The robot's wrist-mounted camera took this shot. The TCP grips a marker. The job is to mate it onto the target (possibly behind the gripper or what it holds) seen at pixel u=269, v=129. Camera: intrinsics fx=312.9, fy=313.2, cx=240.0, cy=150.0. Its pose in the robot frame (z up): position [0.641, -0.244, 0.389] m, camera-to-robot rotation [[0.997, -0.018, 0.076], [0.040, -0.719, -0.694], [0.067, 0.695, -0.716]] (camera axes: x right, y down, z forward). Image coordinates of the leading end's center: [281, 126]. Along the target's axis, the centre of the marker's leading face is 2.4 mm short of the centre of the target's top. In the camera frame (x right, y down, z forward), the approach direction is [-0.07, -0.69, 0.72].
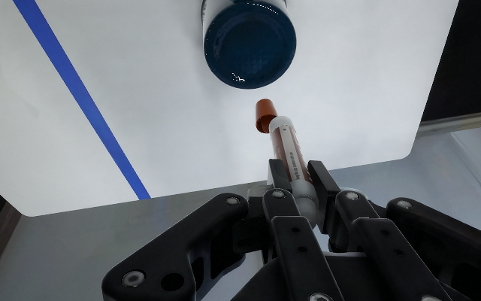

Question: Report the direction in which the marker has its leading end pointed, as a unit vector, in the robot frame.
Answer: [0.08, -0.26, -0.96]
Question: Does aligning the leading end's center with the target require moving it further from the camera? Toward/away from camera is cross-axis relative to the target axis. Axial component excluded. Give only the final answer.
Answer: Yes
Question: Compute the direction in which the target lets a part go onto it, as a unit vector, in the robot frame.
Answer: [0.00, 0.00, -1.00]
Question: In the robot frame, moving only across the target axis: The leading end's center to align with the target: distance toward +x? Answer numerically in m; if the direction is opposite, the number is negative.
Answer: -0.0080
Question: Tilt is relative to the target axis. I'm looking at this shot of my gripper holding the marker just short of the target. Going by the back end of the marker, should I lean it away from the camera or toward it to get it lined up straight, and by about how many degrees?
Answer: Away from the camera, 16°
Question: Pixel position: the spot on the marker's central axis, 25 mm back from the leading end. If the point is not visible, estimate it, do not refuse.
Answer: [285, 142]
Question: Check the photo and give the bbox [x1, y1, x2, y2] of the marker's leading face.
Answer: [268, 115, 293, 138]
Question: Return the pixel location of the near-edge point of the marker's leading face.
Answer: [278, 115]
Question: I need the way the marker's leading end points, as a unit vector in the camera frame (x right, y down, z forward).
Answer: [0.01, -0.48, 0.88]
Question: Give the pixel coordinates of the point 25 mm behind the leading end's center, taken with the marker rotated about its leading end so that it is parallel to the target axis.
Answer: [287, 151]
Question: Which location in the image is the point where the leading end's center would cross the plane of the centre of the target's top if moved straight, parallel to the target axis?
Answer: [280, 124]
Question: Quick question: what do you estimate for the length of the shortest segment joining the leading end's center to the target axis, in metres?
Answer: 0.0090
